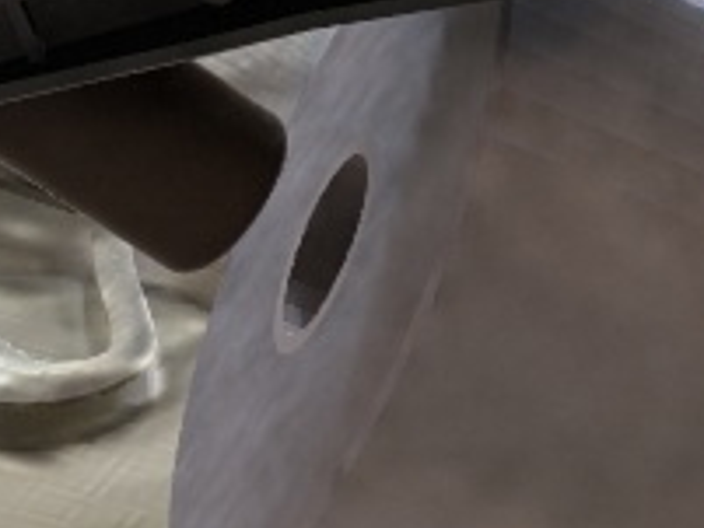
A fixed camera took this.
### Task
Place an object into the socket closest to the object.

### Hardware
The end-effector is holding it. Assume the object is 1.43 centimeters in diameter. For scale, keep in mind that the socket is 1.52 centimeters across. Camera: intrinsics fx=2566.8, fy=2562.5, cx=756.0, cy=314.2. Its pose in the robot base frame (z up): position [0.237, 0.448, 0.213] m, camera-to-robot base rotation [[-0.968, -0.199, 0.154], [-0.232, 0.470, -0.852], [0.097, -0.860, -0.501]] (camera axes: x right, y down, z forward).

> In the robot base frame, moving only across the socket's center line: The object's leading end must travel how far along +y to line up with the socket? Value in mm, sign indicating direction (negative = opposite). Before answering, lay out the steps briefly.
Move down in the image ≈ 0.6 mm, along [0.16, 0.55, -0.82]
Move farther from the camera ≈ 4.1 mm, along [0.54, -0.74, -0.39]
y: 0.6 × 0.55 + 4.1 × -0.74 = -2.7 mm
So: -2.7
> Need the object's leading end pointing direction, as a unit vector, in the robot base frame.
[-0.72, -0.34, -0.60]
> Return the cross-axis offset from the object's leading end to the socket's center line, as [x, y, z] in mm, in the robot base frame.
[2.3, -2.7, -2.1]
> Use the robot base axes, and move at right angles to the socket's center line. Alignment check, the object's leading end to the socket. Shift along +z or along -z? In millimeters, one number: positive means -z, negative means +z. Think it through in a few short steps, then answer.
Move down in the image ≈ 0.6 mm, along [0.16, 0.55, -0.82]
Move farther from the camera ≈ 4.1 mm, along [0.54, -0.74, -0.39]
z: 0.6 × -0.82 + 4.1 × -0.39 = -2.1 mm
So: 2.1
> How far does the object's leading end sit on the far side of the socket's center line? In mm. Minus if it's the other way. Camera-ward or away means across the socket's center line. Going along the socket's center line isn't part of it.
-4.1
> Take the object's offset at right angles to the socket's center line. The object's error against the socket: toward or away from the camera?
Toward
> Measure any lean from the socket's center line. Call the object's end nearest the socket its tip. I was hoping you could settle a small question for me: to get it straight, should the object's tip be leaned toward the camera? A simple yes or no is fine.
Yes
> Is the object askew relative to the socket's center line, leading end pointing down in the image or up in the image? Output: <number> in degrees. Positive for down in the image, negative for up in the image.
11
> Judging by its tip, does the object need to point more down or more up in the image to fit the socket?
up
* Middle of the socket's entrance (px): (324, 244)
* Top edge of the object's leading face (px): (289, 124)
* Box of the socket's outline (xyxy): [282, 154, 367, 334]
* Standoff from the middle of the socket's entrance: 8.3 mm
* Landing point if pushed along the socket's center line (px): (339, 242)
